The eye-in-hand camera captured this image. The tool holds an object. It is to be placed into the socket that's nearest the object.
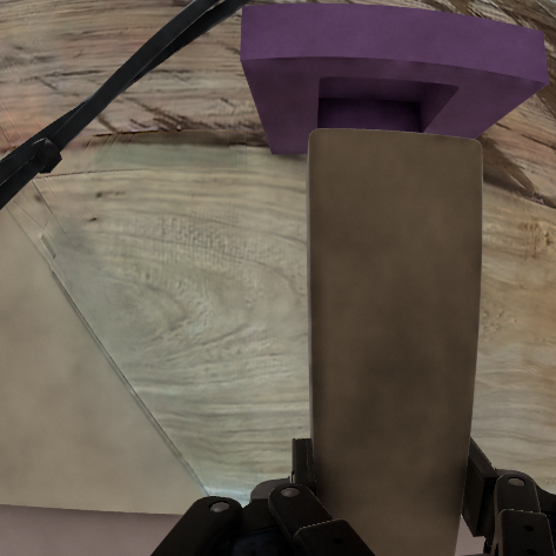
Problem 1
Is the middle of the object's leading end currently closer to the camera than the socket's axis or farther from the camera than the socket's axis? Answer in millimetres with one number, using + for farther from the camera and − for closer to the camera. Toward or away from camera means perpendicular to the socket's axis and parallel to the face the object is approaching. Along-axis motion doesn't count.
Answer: -34.3
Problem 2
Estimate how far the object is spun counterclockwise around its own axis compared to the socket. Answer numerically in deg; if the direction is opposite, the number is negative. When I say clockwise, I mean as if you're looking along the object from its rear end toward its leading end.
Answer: -1
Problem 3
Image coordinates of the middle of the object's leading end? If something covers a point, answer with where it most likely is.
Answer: [380, 155]
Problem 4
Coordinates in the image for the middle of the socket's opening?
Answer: [378, 109]
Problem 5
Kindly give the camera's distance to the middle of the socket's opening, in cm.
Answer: 21.5 cm
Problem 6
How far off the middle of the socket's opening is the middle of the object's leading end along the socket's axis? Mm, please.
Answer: 30.6 mm
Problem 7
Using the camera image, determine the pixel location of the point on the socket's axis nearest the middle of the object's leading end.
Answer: [379, 175]
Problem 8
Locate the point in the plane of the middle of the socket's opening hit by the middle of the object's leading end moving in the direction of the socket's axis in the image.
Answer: [378, 78]
